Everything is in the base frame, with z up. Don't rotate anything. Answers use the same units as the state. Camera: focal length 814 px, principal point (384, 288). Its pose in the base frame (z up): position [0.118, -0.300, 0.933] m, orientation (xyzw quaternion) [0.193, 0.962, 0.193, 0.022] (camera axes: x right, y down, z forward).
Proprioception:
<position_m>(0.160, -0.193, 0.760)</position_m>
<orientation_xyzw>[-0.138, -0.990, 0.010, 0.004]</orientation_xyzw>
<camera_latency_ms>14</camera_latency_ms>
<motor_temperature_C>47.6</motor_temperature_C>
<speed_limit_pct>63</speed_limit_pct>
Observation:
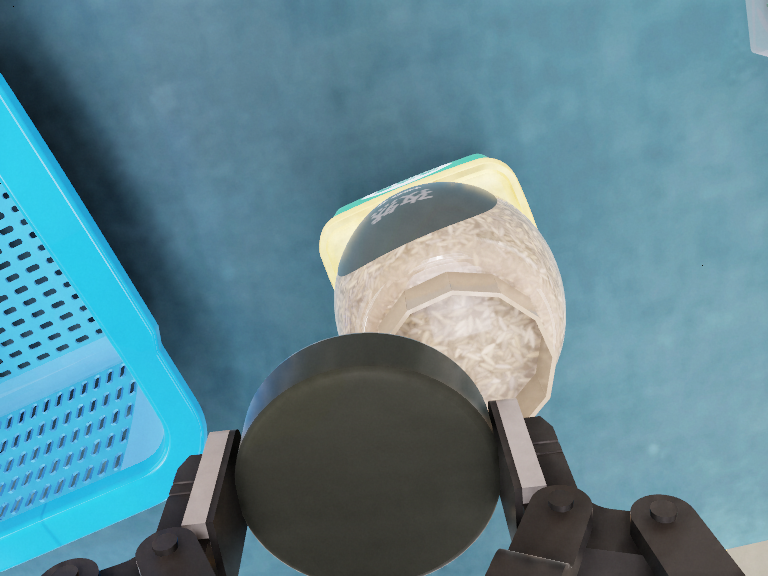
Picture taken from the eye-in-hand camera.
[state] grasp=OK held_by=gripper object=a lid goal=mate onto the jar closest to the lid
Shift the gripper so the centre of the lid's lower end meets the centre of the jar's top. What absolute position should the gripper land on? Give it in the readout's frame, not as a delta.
(0.133, -0.176, 0.716)
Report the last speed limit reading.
63%
